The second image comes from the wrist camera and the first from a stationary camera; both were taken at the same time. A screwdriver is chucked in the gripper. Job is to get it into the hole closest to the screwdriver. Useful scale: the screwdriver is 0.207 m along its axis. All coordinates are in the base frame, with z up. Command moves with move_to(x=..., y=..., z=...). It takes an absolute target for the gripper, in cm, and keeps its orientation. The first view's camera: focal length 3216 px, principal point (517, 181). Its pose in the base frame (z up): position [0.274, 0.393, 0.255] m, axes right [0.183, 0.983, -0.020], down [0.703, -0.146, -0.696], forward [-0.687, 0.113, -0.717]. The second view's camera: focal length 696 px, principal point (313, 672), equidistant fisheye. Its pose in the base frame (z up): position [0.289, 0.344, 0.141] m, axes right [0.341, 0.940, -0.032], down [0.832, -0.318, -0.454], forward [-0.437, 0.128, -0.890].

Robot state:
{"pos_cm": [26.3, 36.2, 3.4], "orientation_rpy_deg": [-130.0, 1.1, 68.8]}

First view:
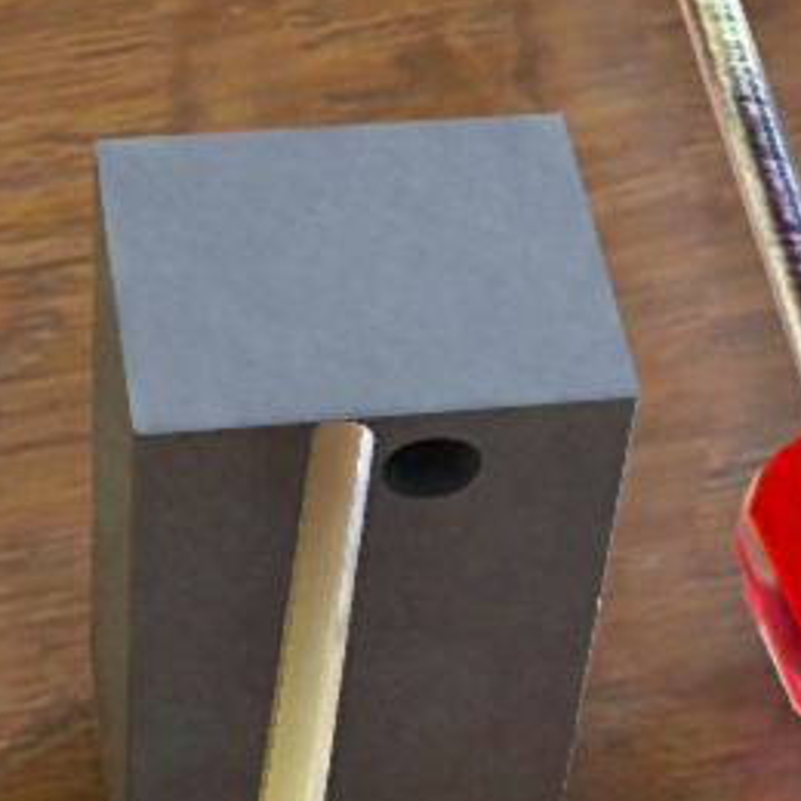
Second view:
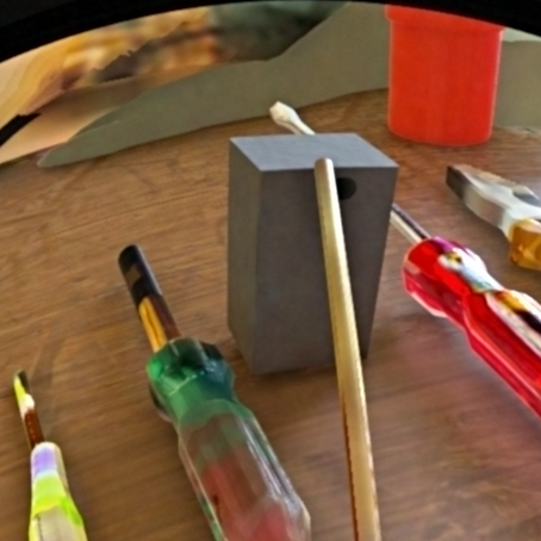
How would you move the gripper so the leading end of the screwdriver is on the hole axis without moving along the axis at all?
move_to(x=26.3, y=36.9, z=2.4)
